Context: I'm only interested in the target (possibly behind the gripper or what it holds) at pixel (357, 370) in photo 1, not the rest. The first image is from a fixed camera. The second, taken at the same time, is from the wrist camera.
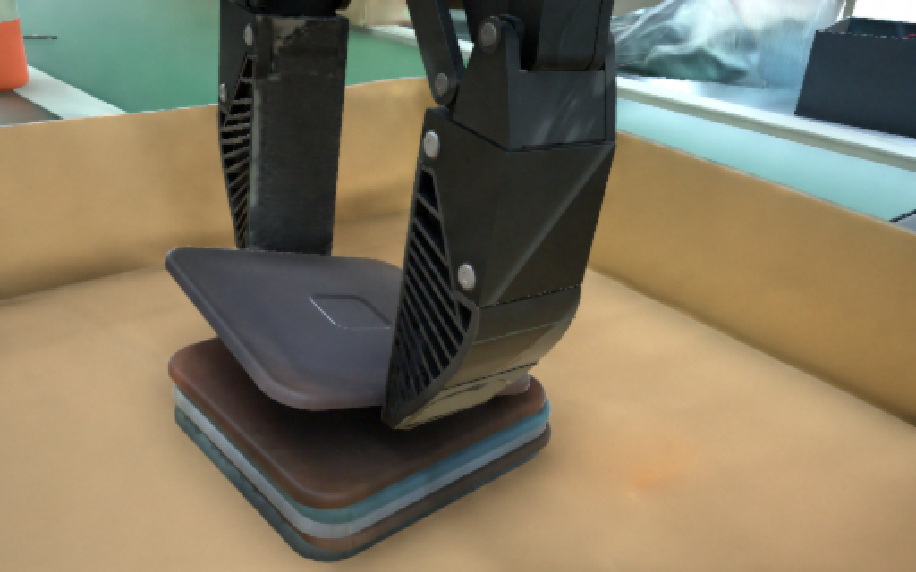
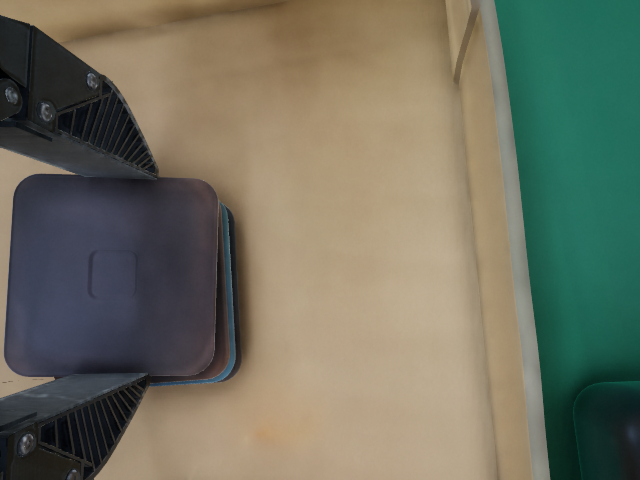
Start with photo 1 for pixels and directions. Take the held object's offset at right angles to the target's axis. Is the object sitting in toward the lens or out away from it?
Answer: out

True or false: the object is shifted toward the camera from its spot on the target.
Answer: False

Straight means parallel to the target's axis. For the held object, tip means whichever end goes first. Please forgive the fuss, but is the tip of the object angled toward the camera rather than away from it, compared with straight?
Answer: Yes

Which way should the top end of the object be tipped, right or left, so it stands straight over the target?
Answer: It should be tipped left.

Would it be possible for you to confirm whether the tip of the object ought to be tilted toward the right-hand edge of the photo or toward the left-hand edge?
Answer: It ought to be tilted toward the right-hand edge.

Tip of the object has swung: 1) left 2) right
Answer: 1

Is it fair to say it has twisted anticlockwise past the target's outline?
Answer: No

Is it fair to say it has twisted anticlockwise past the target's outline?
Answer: No

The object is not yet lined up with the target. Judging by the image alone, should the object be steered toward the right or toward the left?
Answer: Toward the right

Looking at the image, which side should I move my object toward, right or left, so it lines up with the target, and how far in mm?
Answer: Right, 3 mm
